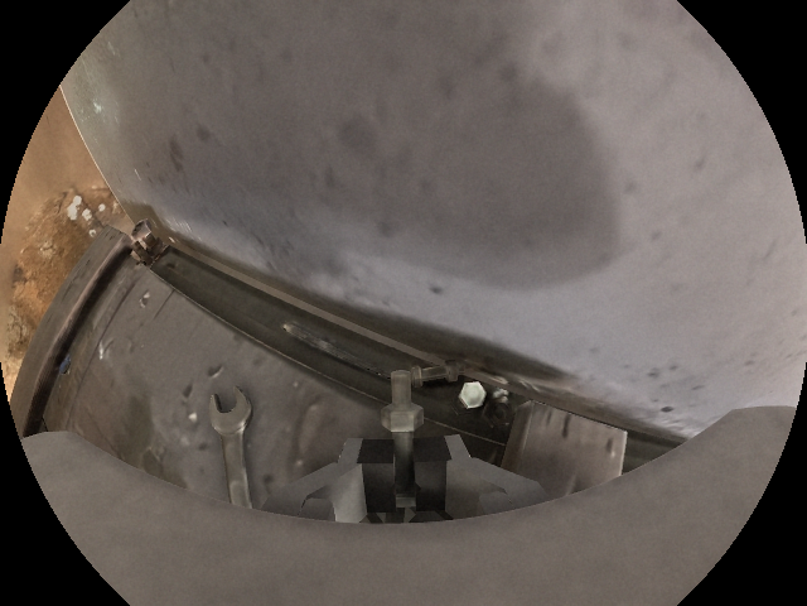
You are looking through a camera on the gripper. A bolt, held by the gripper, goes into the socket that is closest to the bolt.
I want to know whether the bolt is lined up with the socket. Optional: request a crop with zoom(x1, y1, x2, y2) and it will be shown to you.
zoom(320, 370, 510, 560)
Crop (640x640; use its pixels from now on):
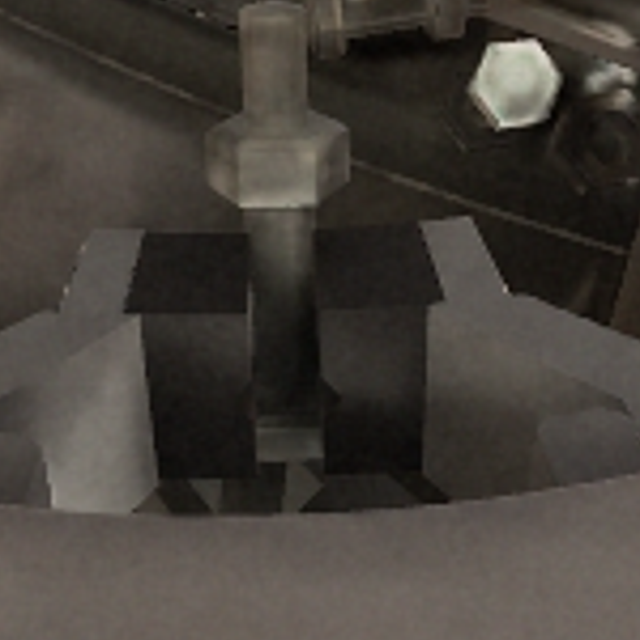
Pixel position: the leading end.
[288, 432]
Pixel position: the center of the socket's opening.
[254, 482]
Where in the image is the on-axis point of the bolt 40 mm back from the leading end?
[274, 57]
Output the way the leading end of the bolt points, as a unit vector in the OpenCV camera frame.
[0.03, 1.00, -0.06]
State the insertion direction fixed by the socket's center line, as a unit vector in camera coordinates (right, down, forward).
[-0.07, 1.00, -0.06]
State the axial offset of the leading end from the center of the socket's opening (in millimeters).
4.4 mm
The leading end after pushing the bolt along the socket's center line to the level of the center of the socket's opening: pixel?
[284, 465]
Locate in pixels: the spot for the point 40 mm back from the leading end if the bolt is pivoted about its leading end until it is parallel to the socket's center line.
[321, 57]
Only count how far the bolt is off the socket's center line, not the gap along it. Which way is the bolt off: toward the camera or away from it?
Away from the camera, 3.4 mm.
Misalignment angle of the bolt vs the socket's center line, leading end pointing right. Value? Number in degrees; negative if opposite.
5.8
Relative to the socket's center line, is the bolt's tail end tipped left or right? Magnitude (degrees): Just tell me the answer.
Left, 5.8°
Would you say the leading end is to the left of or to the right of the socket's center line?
Right
